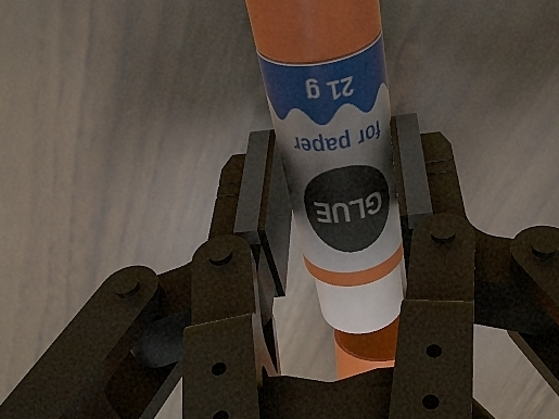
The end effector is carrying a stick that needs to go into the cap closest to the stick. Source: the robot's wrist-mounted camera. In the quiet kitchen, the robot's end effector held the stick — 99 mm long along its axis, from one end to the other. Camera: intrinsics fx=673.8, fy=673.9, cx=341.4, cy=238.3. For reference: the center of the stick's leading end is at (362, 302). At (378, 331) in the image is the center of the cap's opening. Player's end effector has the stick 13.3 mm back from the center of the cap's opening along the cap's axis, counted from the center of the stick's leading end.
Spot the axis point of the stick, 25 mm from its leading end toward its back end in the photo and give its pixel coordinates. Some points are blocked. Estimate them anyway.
(351, 238)
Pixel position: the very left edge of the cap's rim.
(338, 332)
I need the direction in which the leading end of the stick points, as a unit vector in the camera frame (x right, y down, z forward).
[0.13, 0.76, 0.63]
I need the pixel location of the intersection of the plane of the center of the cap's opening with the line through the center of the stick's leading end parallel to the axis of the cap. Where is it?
(363, 337)
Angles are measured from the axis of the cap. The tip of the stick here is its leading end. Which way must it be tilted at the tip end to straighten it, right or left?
left
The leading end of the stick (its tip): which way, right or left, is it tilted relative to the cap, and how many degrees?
Right, 5.0°
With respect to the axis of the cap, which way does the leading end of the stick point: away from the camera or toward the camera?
Away
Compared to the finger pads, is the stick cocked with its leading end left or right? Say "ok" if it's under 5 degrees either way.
ok
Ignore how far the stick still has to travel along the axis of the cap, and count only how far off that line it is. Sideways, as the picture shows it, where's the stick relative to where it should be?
Too far left
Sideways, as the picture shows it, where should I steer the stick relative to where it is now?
Further right
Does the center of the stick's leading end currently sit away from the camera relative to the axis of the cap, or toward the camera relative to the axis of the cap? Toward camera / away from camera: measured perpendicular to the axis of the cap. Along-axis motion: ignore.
Toward
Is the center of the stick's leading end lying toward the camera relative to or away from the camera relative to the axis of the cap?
Toward
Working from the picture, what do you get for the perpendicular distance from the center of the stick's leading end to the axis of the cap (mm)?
5.6
